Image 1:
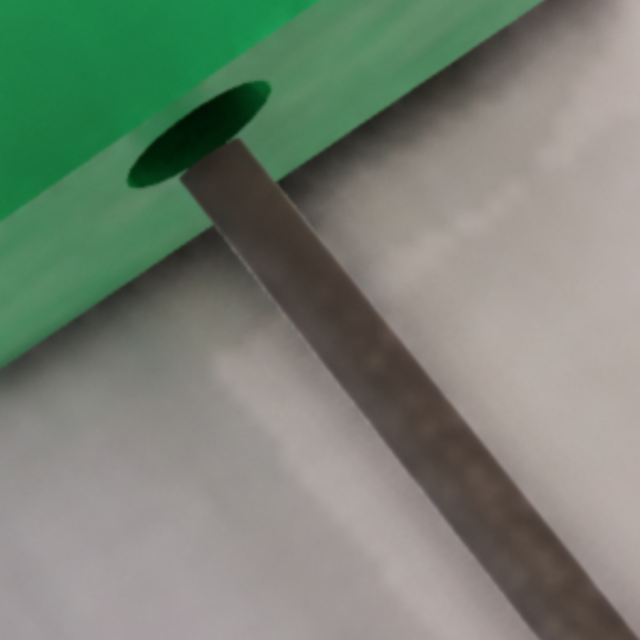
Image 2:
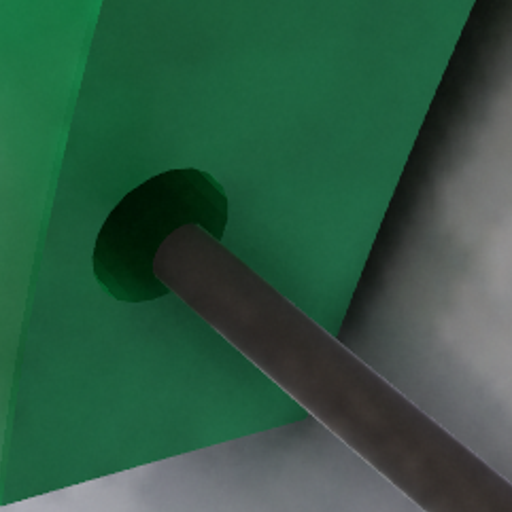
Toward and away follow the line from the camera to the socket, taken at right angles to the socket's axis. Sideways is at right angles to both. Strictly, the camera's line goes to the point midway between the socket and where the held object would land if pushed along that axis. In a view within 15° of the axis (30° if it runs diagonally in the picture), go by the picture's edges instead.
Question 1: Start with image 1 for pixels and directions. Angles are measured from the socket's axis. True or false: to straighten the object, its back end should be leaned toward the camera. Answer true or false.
true
